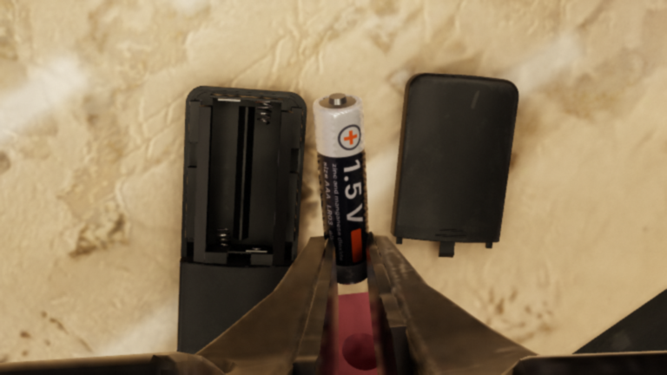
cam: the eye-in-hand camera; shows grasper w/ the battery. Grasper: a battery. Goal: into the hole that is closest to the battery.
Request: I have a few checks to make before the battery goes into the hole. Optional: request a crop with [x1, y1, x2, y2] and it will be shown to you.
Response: [180, 65, 490, 375]
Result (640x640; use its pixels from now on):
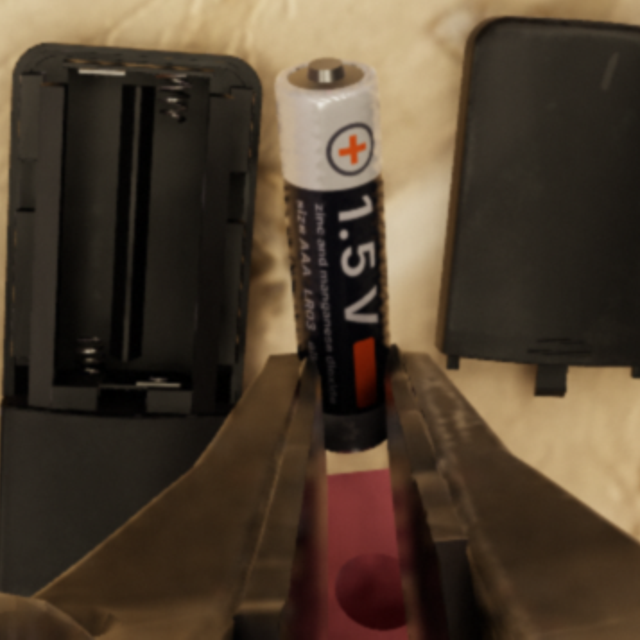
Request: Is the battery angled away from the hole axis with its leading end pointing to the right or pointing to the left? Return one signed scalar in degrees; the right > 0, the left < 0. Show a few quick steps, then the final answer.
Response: Leading end at (349,427)
30 mm back along its center line: (333,193)
If it were straight, that would be at (395,234)
The difference has a component of 73.8 px to the left
At about 9.86 px/mm, that's 73.8 / 9.86 = 7.5 mm
Its tail end leans asin(7.5 / 30) = 14° that way, so its leading end points to the right
Answer: 14
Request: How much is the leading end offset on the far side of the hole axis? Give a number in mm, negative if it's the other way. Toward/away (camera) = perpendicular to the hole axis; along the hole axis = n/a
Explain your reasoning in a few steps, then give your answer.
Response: Leading end at (349,427), hole at (378,590)
Gap along the axis ≈ 24.1 mm
Pushed straight in, it lands at (320,548)
Its miss has a component of 23.9 px further from the camera
Scale that way ≈ 6.71 px/mm
Offset = 23.9 / 6.71 = 3.6 mm
Answer: 3.6
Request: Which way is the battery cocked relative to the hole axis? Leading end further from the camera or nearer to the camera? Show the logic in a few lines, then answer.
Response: If it were straight, the battery would be seen about 41° from end-on
It's seen about 53° from end-on
Its tail end leans 53 - 41 = 12° further from the camera, so its leading end points nearer to the camera
Answer: Nearer
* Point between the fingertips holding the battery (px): (343,343)
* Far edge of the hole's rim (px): (387,555)
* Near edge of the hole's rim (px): (369,628)
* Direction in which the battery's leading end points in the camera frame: [0.06, 0.87, 0.48]
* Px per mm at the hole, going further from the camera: 6.8
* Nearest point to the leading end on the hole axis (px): (414,471)
